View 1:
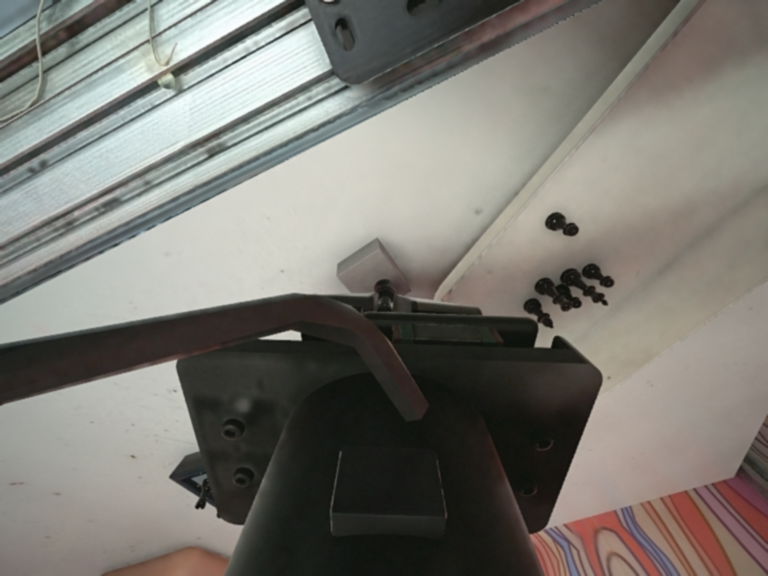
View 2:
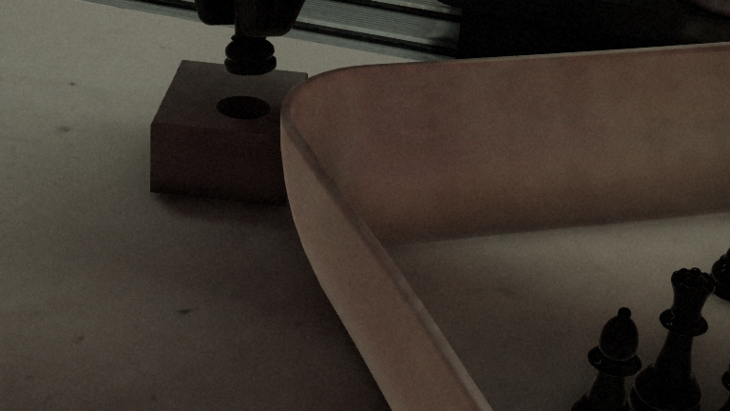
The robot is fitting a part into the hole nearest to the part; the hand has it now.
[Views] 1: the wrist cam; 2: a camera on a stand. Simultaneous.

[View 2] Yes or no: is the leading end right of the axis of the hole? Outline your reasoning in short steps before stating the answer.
Leading end at (250, 68), hole at (243, 107)
Gap along the axis ≈ 9.9 mm
Pushed straight in, it lands at (249, 105)
Its miss has a component of 5.4 px right
Scale that way ≈ 4.06 px/mm
Offset = 5.4 / 4.06 = 1.3 mm
So: yes
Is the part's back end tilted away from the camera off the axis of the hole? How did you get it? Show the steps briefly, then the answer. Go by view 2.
If it were straight, the part would be seen about 66° from end-on
It's seen about 72° from end-on
Its back end leans 72 - 66 = 6° away from the camera, so its leading end points towards the camera
So: yes
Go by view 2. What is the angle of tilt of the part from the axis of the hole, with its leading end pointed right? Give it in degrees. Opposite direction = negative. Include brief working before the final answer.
Leading end at (250, 68)
10 mm back along its center line: (248, 28)
If it were straight, that would be at (252, 30)
The difference has a component of 4.1 px left
At about 4.17 px/mm, that's 4.1 / 4.17 = 1.0 mm
Its back end leans asin(1.0 / 10) = 6° that way, so its leading end points right
So: 6
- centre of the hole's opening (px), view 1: (384, 287)
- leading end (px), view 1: (385, 293)
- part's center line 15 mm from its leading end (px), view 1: (384, 306)
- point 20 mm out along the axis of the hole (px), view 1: (387, 304)
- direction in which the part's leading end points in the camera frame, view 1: [0.04, -0.51, 0.86]
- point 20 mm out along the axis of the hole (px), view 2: (246, 31)
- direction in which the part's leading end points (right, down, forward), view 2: [0.02, 0.91, 0.41]
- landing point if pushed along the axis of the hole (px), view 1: (384, 285)
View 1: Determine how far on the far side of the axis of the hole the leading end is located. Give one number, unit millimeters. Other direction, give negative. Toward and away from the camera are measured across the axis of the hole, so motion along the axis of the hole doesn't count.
-2.0
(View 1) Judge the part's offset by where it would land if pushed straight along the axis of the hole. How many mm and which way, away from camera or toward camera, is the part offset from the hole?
2.0 mm toward the camera.
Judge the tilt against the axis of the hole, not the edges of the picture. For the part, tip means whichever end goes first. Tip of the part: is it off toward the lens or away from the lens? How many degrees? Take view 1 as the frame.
Away from the lens, 2°
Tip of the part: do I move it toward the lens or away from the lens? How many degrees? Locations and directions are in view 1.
Toward the lens, 2°
